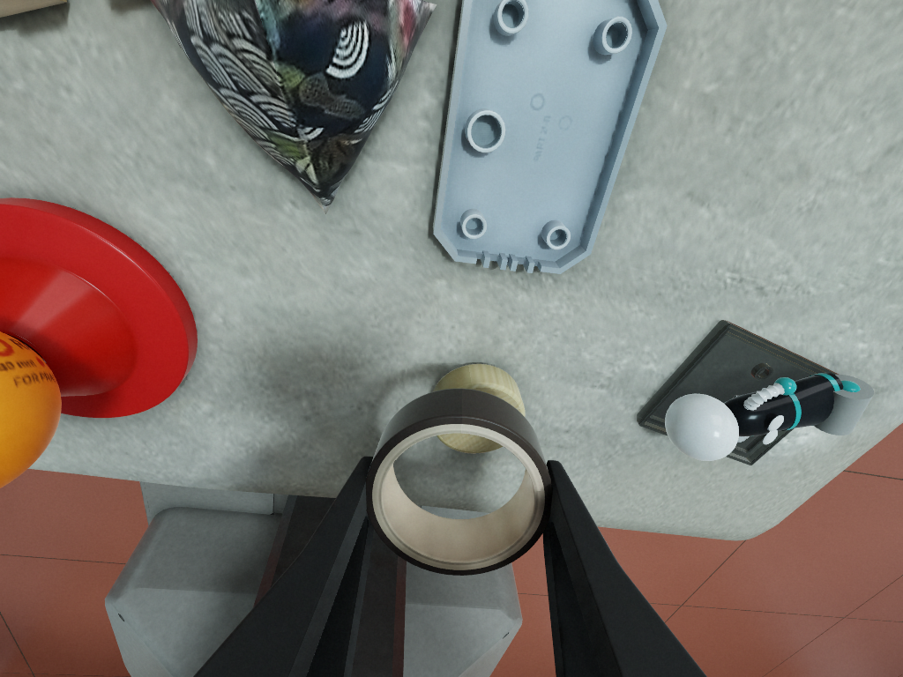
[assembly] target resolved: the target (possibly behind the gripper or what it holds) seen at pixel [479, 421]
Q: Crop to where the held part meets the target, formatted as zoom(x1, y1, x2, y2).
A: zoom(360, 340, 620, 600)
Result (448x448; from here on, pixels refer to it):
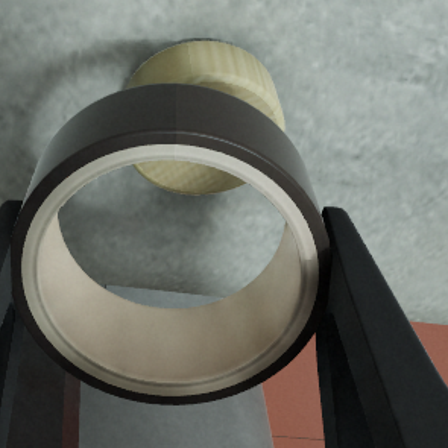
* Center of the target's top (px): (205, 139)
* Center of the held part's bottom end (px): (171, 212)
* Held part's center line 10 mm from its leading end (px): (169, 248)
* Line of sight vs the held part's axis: 33°
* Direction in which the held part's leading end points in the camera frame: [0.03, -0.29, 0.96]
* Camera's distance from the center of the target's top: 14.8 cm
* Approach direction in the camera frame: [-0.06, -0.52, 0.85]
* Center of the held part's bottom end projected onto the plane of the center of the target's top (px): (162, 131)
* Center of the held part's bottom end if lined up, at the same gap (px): (219, 220)
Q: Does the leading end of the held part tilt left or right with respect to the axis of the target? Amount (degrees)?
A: 4° right
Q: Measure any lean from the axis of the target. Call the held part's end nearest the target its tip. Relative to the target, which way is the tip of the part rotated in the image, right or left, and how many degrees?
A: Right, 4 degrees
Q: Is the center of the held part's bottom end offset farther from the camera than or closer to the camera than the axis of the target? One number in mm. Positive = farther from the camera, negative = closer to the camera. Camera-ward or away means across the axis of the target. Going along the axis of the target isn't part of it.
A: -3.6
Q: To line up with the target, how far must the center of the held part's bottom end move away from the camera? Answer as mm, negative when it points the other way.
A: 3.6
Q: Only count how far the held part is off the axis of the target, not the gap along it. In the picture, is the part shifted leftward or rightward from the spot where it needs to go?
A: It's shifted leftward.
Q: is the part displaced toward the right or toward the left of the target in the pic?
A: toward the left
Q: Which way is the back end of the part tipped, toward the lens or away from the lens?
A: Toward the lens
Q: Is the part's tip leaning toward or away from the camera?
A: It's leaning away from the camera.
